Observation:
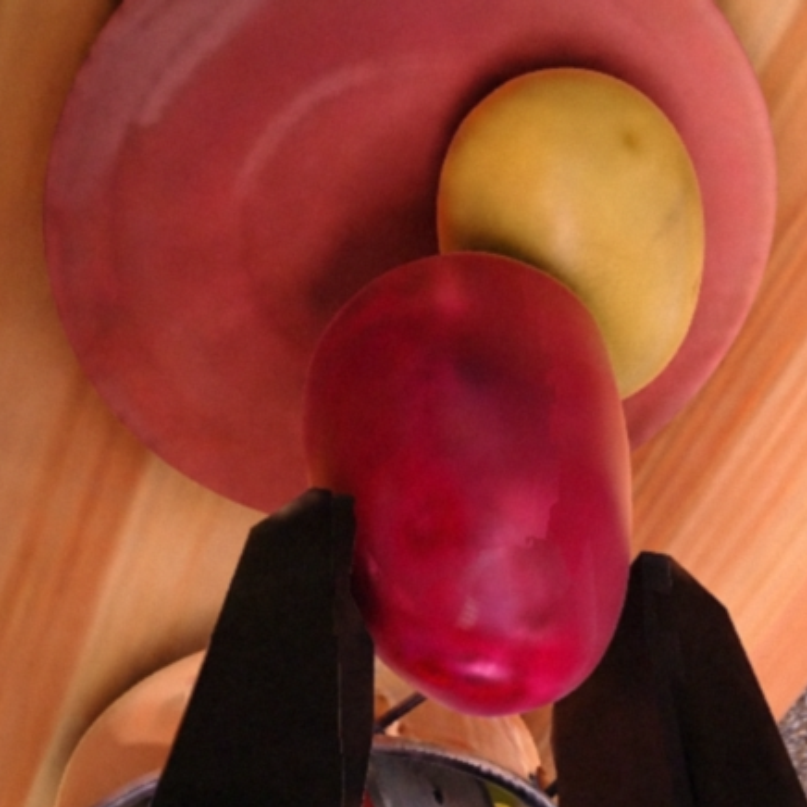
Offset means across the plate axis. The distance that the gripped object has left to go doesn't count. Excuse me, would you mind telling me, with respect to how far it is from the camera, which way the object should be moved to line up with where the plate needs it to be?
Nearer the camera
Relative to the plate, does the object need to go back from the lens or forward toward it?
Forward toward the lens, 4.9 mm.
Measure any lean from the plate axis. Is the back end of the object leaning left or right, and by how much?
Left, 2°
